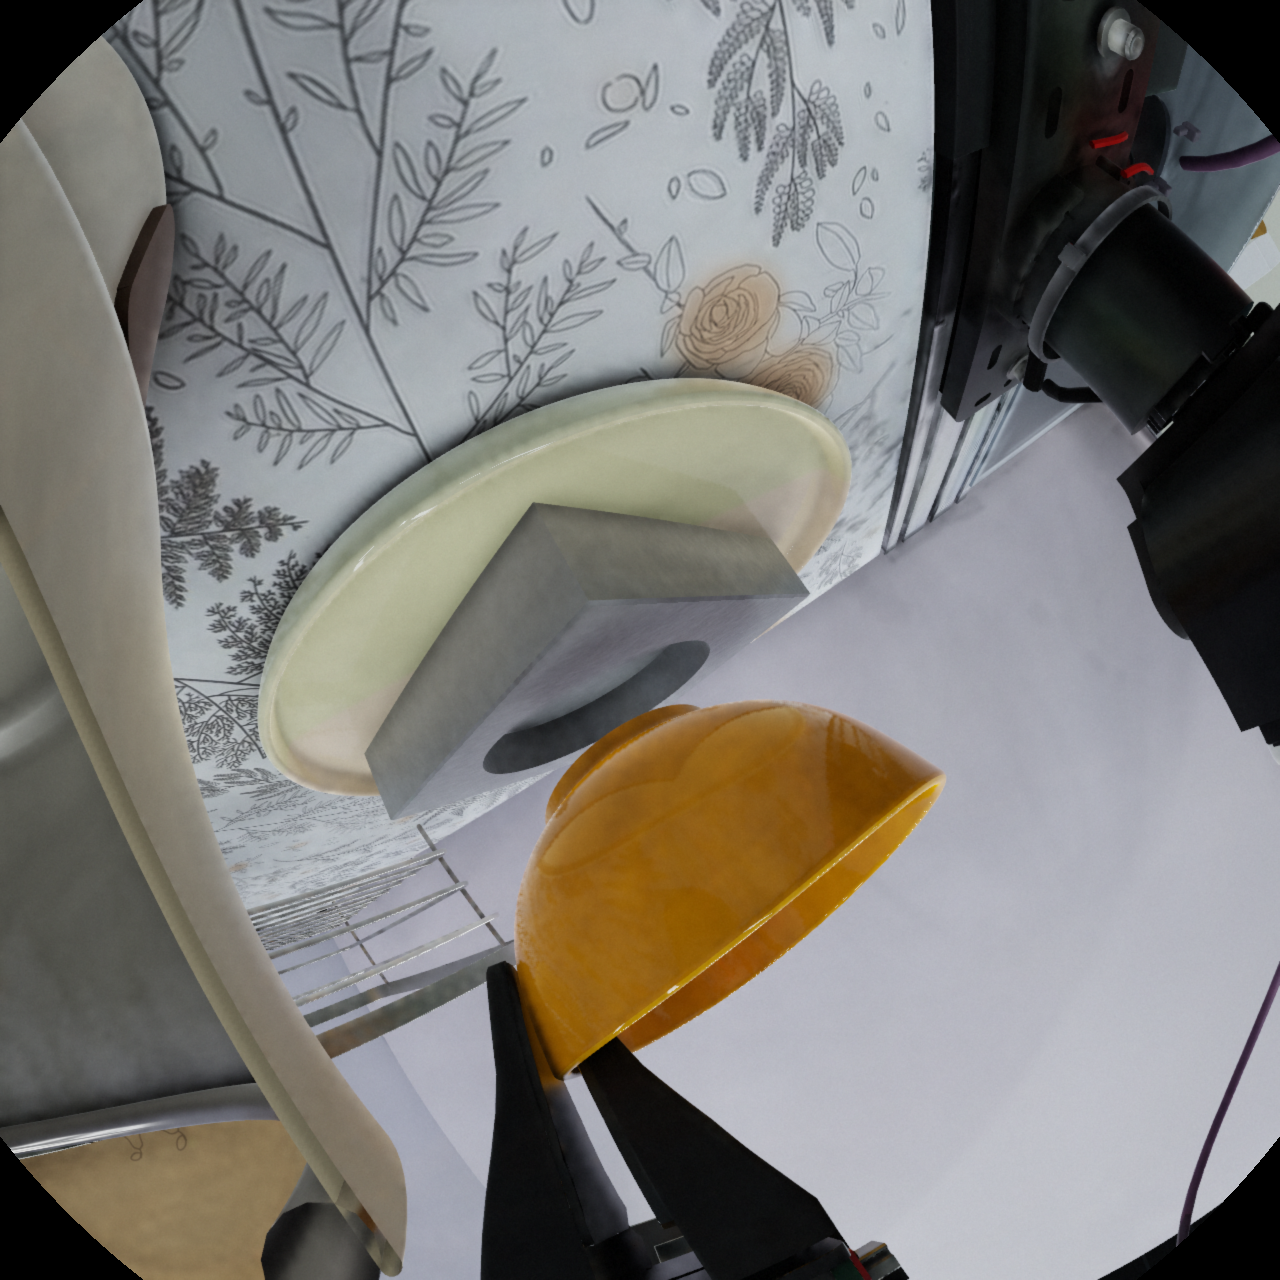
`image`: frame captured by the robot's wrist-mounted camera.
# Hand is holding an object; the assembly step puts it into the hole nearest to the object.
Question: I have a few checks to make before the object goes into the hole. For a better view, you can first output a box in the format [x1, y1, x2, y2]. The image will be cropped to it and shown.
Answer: [310, 340, 1030, 1060]
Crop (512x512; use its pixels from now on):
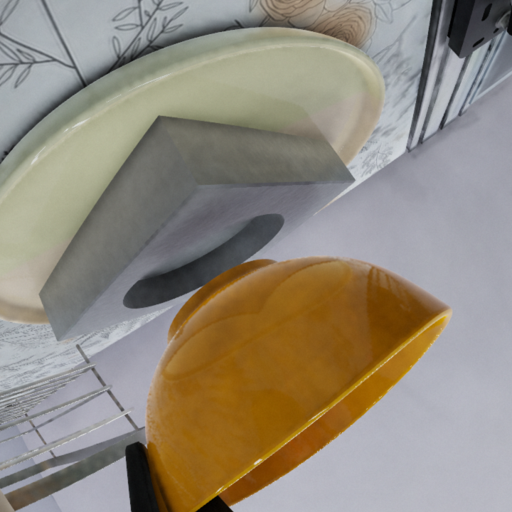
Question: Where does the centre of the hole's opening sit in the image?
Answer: (206, 265)
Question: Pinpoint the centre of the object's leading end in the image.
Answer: (229, 311)
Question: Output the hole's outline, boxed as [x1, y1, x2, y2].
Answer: [123, 213, 283, 308]
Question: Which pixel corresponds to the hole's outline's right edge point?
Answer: (284, 222)
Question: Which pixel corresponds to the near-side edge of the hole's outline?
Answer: (194, 242)
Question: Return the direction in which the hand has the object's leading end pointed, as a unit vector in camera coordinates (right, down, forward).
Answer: [-0.55, -0.58, 0.60]
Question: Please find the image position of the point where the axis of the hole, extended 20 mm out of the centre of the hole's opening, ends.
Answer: (227, 302)
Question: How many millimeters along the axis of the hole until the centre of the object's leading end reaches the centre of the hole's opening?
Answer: 26.9 mm
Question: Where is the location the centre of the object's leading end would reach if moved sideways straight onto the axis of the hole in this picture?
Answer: (234, 316)
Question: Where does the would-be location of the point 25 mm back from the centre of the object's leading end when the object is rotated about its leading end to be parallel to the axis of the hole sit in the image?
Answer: (262, 368)
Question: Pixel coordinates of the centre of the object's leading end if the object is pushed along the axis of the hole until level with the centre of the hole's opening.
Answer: (196, 251)
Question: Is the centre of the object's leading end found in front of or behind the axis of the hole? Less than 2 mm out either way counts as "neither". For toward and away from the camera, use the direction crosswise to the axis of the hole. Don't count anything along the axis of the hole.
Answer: in front
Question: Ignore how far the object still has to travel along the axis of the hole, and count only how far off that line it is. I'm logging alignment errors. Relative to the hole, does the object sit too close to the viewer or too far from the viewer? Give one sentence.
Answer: It sits too close to the viewer.
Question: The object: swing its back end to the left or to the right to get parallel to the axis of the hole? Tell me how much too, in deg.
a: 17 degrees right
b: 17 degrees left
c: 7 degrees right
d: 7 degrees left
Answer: d
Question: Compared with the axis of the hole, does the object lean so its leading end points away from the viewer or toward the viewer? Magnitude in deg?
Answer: 21 degrees away
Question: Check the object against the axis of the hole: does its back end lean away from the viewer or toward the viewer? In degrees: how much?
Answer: 21 degrees toward
